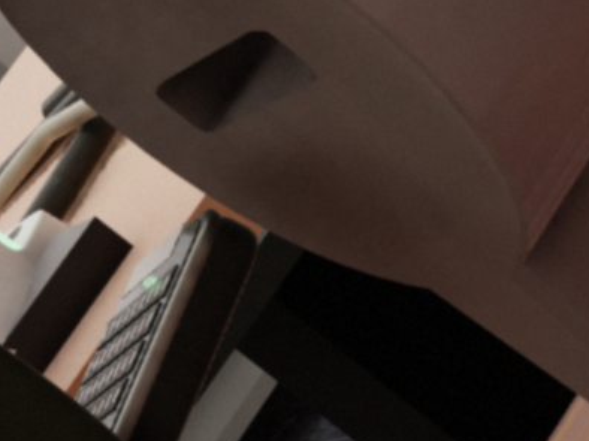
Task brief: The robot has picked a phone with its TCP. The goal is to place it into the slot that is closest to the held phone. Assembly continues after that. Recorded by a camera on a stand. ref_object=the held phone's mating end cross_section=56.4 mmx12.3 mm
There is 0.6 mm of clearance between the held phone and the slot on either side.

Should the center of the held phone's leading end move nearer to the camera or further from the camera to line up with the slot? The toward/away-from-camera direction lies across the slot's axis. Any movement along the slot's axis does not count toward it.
Nearer

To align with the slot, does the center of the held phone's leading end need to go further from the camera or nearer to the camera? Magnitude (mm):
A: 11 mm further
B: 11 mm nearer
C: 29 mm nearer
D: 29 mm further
C

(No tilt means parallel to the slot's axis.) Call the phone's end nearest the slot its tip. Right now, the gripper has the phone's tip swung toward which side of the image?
Left

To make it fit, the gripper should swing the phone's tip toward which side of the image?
Right

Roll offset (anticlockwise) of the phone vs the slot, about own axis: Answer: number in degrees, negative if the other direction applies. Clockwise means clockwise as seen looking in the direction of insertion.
5.6

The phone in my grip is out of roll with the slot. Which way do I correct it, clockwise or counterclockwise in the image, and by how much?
Clockwise, by 5.6°.

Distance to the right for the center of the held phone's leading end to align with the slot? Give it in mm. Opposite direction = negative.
-11

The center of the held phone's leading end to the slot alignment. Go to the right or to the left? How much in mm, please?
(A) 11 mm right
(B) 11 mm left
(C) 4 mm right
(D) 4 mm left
B

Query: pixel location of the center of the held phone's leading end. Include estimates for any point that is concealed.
(197, 246)

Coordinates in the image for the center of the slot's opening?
(231, 83)

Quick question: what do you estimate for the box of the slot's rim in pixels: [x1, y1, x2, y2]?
[157, 31, 313, 132]

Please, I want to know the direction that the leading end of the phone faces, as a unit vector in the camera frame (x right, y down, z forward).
[0.34, -0.85, 0.40]

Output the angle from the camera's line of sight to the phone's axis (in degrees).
69.8

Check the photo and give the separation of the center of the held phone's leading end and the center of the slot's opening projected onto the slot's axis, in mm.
18

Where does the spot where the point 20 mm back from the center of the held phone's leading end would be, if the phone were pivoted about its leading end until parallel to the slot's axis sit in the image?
(135, 335)

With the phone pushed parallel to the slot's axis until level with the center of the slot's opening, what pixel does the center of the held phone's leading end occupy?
(252, 166)
